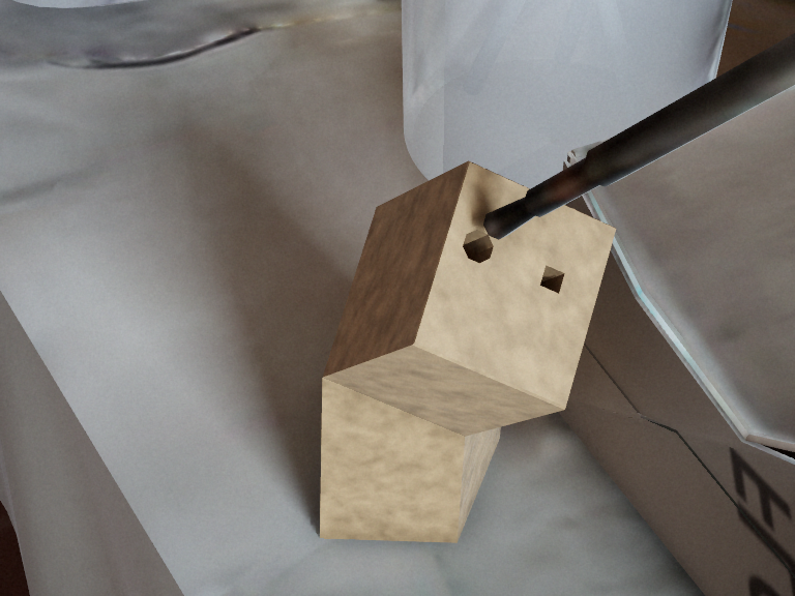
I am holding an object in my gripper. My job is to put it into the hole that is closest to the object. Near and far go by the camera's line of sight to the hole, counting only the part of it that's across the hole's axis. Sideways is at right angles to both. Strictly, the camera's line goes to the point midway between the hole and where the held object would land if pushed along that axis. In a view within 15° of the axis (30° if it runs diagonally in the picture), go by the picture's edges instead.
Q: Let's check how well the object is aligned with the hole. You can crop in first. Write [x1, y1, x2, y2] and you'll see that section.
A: [440, 170, 580, 310]
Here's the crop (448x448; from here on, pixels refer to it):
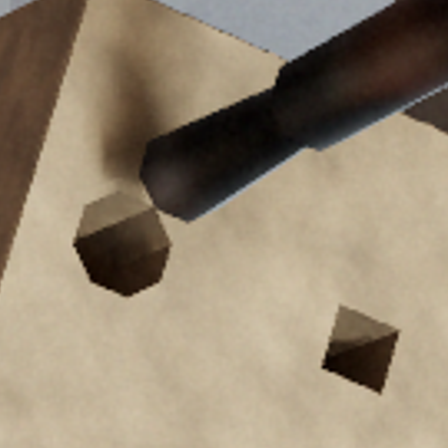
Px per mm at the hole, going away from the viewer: 12.4

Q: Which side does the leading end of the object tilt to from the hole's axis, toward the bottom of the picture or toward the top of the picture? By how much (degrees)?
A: Down, 3°
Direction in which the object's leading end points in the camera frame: [-0.45, 0.24, 0.86]
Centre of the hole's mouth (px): [122, 244]

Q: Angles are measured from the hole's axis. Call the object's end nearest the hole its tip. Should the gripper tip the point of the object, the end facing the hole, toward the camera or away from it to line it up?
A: Away from it

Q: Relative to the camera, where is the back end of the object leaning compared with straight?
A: Away from the camera
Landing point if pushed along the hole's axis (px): [138, 195]

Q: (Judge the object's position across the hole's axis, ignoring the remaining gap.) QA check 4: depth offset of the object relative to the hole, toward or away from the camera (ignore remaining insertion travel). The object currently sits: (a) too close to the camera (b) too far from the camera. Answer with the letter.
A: b

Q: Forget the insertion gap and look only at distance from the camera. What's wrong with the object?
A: Too far from the camera.
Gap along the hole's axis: 5.8 mm
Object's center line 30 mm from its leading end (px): [389, 61]
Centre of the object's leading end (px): [174, 179]
